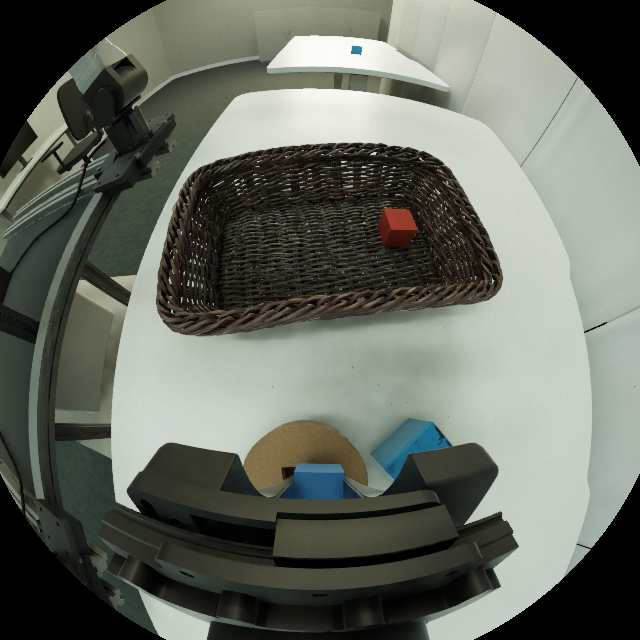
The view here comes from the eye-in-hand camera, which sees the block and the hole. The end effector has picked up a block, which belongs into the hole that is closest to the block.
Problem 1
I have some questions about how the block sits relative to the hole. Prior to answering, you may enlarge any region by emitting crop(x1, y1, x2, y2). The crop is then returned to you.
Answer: crop(280, 410, 390, 520)
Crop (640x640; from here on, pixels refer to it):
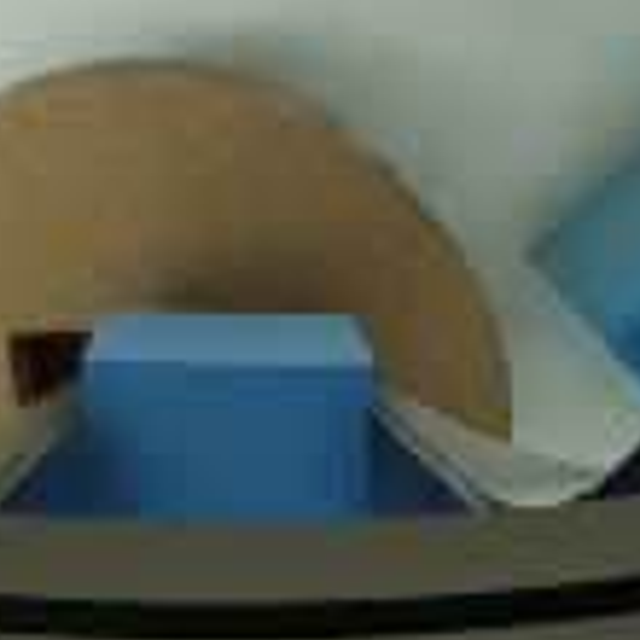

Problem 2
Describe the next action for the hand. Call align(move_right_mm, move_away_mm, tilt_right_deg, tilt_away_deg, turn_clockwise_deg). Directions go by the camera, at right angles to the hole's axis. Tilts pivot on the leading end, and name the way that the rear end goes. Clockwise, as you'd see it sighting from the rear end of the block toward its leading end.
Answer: align(-10.2, 6.5, 0, 5, -7)

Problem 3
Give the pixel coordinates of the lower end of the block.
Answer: [223, 427]

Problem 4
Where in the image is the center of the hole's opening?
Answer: [139, 435]

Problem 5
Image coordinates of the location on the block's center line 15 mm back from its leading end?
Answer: [225, 460]

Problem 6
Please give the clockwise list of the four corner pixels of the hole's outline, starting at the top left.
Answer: [7, 333], [247, 318], [270, 528], [33, 542]

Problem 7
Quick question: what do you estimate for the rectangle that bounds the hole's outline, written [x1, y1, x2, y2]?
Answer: [7, 318, 270, 542]

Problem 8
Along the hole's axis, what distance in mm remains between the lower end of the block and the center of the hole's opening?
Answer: 13 mm

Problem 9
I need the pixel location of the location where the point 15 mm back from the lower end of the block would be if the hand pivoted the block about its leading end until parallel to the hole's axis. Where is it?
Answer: [225, 471]

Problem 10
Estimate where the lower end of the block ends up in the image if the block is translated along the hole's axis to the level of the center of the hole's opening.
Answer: [222, 394]
